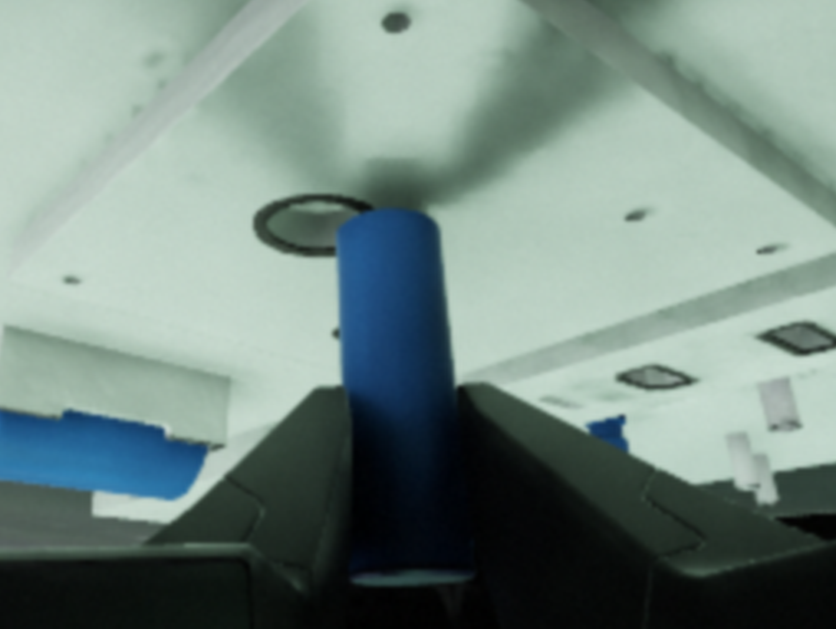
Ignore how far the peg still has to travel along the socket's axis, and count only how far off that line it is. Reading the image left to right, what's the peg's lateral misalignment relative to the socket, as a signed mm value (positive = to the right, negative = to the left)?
+11.1 mm
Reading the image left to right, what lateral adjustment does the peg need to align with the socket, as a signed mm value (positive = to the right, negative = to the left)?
-11.1 mm
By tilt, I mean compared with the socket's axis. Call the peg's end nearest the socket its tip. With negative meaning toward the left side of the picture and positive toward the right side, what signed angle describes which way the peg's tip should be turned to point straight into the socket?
+2°
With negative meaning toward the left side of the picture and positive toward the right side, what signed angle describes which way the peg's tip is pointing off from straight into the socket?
-2°
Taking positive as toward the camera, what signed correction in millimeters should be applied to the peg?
-9.6 mm
